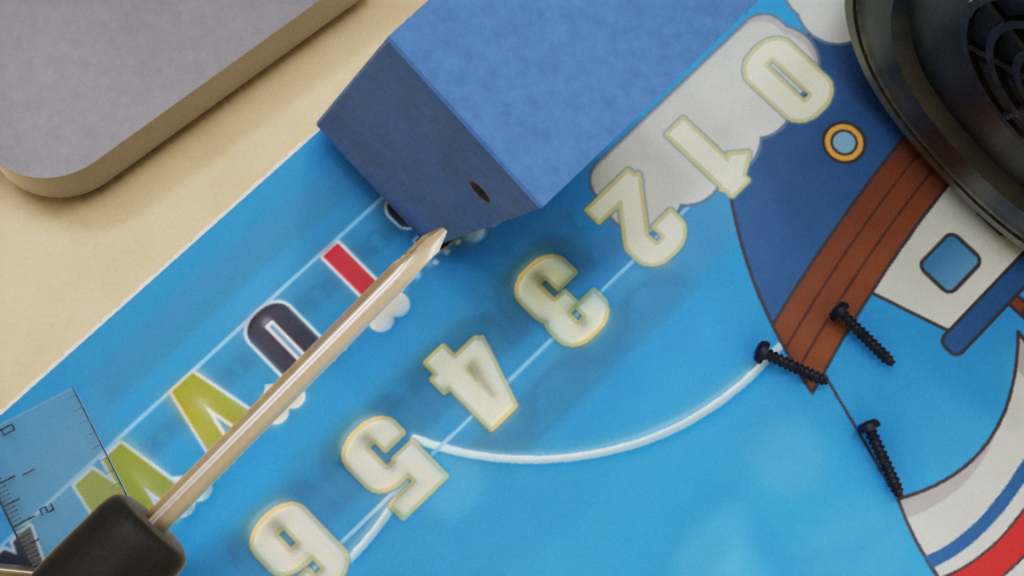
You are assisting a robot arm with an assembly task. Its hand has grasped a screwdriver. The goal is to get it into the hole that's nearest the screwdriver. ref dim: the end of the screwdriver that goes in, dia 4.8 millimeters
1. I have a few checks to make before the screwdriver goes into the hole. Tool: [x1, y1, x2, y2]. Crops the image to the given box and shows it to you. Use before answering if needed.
[270, 100, 550, 380]
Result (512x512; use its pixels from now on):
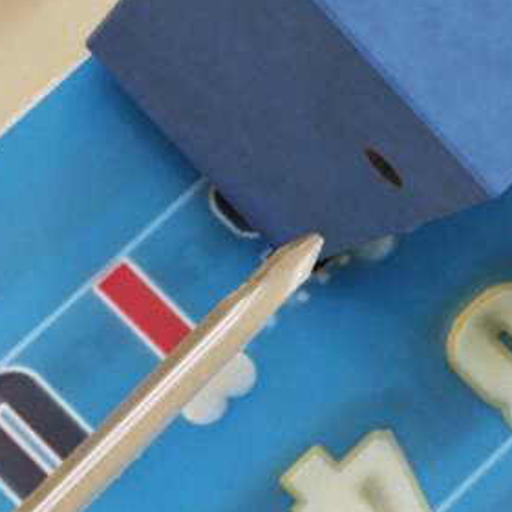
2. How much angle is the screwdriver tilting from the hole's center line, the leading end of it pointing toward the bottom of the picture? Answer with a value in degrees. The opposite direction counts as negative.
-2
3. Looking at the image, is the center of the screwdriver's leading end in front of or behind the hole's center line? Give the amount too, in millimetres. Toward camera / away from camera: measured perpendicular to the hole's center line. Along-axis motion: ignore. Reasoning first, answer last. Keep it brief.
Leading end at (319, 236), hole at (383, 167)
Gap along the axis ≈ 10.5 mm
Pushed straight in, it lands at (394, 165)
Its miss has a component of 9.9 px toward the viewer
Scale that way ≈ 2.29 px/mm
Offset = 9.9 / 2.29 = 4.3 mm
Answer: 4.3 mm in front
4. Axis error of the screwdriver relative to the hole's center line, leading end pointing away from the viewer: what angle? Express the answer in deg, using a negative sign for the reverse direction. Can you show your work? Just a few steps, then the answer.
If it were straight, the screwdriver would be seen about 79° from end-on
It's seen about 84° from end-on
Its rear end leans 84 - 79 = 5° away from the viewer, so its leading end points toward the viewer
Answer: -5
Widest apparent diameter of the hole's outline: 54 px
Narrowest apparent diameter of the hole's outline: 12 px
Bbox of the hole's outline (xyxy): [364, 147, 402, 187]
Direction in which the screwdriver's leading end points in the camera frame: [0.69, -0.71, 0.10]
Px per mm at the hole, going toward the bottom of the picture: 9.9
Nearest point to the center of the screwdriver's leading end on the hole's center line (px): (309, 237)
